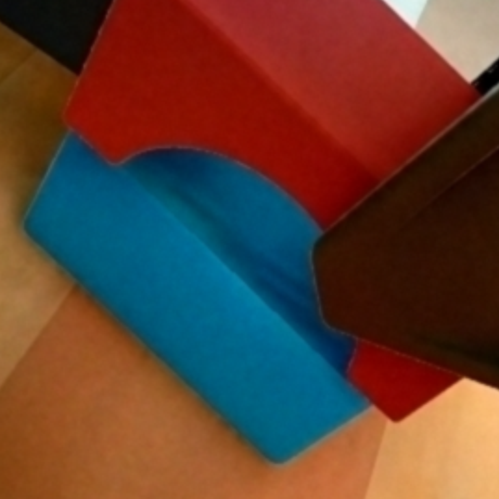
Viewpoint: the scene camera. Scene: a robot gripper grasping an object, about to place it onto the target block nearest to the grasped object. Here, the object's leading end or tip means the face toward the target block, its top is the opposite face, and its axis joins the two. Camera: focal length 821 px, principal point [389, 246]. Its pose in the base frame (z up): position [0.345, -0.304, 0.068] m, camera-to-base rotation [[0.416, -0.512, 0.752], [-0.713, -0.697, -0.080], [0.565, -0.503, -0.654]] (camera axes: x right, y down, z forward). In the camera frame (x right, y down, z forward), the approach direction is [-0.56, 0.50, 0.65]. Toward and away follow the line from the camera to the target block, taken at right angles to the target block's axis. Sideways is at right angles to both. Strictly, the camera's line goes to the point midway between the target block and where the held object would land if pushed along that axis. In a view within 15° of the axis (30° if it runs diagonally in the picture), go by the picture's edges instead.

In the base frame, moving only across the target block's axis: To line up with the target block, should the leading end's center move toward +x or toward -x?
+x
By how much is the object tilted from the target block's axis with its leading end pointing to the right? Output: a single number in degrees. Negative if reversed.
1
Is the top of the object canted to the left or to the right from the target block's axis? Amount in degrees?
1 degree left
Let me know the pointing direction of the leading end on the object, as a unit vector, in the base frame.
[0.02, -0.02, -1.00]
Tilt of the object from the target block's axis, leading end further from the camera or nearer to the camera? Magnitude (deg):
1 degree further
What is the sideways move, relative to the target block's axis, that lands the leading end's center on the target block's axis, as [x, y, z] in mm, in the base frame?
[2.8, 1.3, 0.0]
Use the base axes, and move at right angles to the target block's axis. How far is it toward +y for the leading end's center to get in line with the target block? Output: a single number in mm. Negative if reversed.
1
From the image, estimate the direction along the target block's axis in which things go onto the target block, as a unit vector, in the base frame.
[0.00, 0.00, -1.00]
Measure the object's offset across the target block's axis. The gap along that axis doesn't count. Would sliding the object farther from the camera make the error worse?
No
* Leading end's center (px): [287, 220]
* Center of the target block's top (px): [283, 212]
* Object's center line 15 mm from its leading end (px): [339, 160]
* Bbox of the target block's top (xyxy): [73, 44, 451, 406]
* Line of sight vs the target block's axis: 46 degrees
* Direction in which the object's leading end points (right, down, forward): [-0.55, 0.51, 0.67]
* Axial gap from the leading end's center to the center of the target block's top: 2 mm
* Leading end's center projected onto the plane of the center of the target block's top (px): [279, 227]
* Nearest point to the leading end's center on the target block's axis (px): [290, 204]
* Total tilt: 1 degree
